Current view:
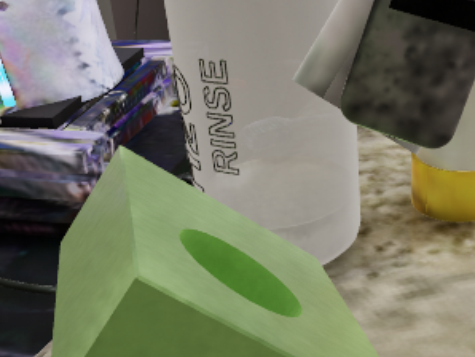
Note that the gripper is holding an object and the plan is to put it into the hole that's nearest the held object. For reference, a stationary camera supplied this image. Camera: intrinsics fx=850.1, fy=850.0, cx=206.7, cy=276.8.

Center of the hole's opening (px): (241, 271)
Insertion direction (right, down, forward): [-0.54, 0.80, 0.28]
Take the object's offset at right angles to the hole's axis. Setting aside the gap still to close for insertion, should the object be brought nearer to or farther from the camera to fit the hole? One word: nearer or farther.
nearer
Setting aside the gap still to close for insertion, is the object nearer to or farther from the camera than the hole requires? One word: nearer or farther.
farther
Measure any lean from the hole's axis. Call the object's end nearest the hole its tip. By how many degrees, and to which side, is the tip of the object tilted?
3° to the right
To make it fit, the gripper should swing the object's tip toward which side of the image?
Left
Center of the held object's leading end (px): (354, 117)
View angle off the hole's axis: 75 deg
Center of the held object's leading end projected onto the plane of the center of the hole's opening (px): (247, 272)
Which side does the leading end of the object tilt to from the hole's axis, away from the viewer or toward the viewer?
Toward
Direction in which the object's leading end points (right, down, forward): [-0.50, 0.83, 0.24]
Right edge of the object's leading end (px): (416, 155)
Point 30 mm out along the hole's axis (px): (318, 158)
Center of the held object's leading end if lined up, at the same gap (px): (349, 114)
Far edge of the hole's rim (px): (251, 257)
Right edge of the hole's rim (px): (302, 313)
